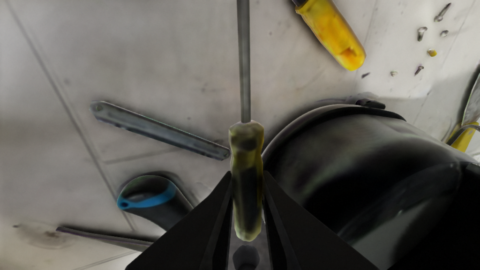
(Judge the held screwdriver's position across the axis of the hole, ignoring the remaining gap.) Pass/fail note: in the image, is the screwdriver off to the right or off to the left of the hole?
Off to the right
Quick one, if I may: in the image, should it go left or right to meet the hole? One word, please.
left
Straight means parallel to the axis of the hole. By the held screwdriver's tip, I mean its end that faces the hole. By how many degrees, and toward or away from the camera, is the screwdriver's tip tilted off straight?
4 degrees, toward the camera.
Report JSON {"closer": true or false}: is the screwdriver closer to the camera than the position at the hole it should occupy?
{"closer": true}
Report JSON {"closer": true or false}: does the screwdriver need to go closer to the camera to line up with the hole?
{"closer": false}
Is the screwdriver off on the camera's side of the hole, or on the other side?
the camera's side
